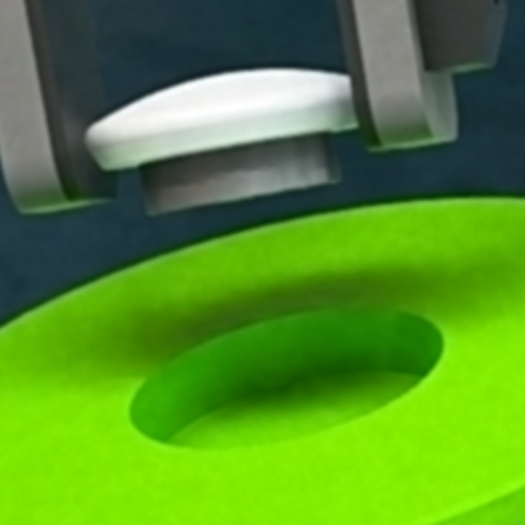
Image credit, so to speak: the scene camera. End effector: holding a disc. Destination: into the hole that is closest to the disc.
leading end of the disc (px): (244, 197)
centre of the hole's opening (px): (286, 376)
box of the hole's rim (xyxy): [129, 307, 444, 449]
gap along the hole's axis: 19.5 mm
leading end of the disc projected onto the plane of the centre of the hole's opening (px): (289, 378)

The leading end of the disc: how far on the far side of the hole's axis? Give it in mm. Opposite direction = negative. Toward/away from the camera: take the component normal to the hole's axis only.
-0.5

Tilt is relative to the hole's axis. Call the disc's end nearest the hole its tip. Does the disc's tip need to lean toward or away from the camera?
It needs to lean away from the camera.

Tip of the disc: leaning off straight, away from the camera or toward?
Toward

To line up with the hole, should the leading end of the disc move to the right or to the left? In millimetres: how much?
left, 0.3 mm

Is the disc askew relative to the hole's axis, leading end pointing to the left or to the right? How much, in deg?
left, 4°

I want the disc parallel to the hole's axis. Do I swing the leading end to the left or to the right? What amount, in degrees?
right, 4°
